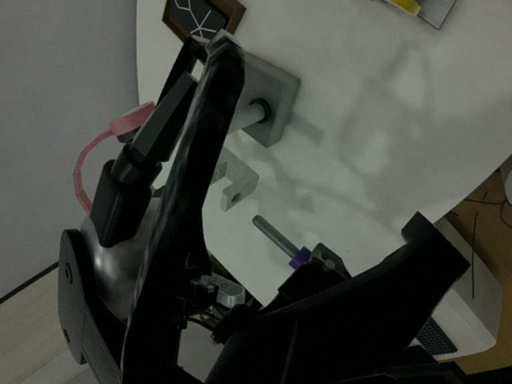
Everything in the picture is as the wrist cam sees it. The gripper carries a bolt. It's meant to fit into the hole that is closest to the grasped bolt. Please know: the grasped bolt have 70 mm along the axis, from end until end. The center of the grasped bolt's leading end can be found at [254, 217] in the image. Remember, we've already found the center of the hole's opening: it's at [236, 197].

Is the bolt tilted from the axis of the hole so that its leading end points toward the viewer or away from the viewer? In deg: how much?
3.2 degrees toward

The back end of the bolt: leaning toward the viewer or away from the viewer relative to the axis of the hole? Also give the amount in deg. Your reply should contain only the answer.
3.2 degrees away

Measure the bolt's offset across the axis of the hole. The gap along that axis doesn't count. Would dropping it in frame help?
No

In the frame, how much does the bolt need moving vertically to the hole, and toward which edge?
2 mm, toward the top edge

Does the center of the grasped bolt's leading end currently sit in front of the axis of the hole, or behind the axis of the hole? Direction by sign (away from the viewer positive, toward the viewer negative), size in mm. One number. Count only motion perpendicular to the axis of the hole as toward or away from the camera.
3

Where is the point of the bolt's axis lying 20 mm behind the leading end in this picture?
[276, 236]

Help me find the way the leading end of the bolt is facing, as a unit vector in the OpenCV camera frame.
[-0.73, -0.63, 0.26]

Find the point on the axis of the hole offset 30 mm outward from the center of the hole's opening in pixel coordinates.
[267, 226]

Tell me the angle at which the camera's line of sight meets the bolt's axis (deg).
78.6

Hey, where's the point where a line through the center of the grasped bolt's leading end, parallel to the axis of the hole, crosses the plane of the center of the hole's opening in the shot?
[236, 200]
